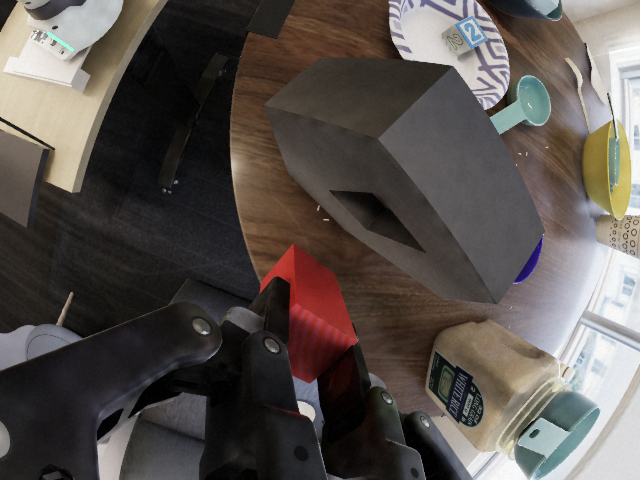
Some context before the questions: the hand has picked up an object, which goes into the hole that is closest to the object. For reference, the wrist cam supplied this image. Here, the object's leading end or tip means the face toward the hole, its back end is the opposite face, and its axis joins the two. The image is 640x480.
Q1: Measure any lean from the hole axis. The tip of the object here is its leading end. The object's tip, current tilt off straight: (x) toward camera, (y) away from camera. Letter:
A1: x
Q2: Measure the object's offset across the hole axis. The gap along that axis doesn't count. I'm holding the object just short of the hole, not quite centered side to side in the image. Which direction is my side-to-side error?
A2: Rightward.
